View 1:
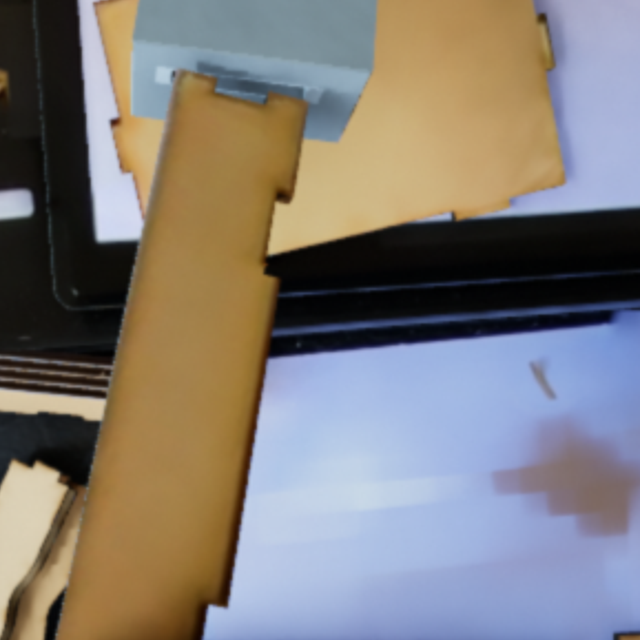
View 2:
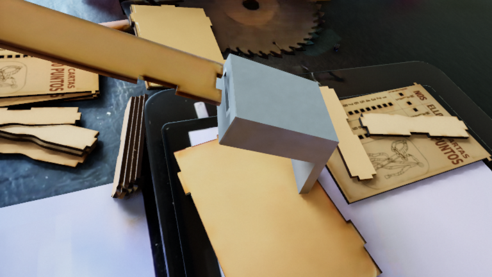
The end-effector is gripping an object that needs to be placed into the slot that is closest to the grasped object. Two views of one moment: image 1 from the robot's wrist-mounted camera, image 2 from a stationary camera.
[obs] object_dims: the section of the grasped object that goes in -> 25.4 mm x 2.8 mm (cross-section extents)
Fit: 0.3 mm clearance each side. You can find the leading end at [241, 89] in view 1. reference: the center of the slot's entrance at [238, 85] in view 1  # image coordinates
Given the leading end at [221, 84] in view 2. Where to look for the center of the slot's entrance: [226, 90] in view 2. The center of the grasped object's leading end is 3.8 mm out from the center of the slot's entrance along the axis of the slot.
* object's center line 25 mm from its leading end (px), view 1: [218, 208]
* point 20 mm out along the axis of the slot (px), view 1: [227, 175]
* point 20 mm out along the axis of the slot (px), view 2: [186, 79]
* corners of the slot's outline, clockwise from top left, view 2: [226, 70], [229, 107], [226, 112], [223, 75]
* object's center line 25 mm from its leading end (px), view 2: [168, 68]
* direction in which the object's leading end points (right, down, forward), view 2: [0.92, 0.22, 0.33]
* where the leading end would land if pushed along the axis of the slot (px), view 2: [228, 86]
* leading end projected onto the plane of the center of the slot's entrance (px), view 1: [243, 72]

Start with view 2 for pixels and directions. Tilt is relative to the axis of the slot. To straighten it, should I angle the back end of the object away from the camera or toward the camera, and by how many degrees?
Toward the camera, 4 degrees

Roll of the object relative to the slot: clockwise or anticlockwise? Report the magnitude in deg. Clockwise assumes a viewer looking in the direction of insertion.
6° clockwise

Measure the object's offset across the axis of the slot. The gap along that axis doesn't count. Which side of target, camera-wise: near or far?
Near.

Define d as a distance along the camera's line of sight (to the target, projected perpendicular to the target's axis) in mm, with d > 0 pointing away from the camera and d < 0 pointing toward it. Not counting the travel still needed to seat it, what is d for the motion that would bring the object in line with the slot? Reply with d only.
2.5

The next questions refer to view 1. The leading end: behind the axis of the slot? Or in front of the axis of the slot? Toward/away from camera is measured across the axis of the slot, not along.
in front
